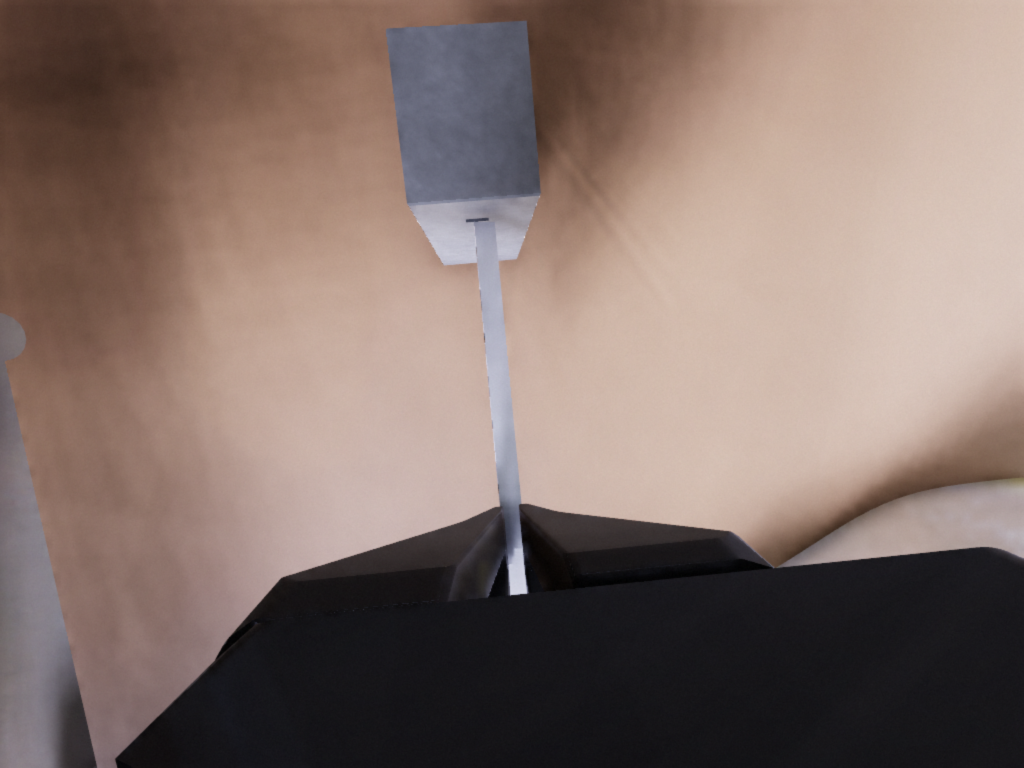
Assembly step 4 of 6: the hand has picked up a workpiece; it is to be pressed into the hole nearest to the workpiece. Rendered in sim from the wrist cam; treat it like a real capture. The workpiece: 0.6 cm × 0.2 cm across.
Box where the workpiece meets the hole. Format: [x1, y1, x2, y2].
[410, 170, 550, 310]
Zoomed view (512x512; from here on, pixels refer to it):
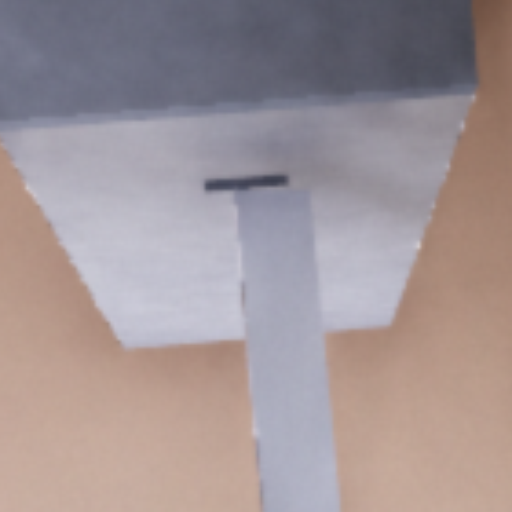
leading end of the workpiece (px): [271, 195]
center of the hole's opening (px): [246, 183]
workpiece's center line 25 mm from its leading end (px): [300, 504]
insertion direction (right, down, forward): [-0.10, -0.99, -0.12]
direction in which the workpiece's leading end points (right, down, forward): [-0.10, -0.99, 0.05]
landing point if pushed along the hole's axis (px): [266, 151]
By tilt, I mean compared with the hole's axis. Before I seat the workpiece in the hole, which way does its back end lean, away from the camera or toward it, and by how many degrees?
Toward the camera, by 9.6 degrees.
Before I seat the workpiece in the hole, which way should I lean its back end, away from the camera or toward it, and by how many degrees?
Away from the camera, by 9.6 degrees.
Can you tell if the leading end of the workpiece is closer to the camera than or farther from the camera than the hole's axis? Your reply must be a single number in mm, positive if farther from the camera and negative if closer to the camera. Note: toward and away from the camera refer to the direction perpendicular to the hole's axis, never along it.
-7.8
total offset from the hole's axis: 8.0 mm
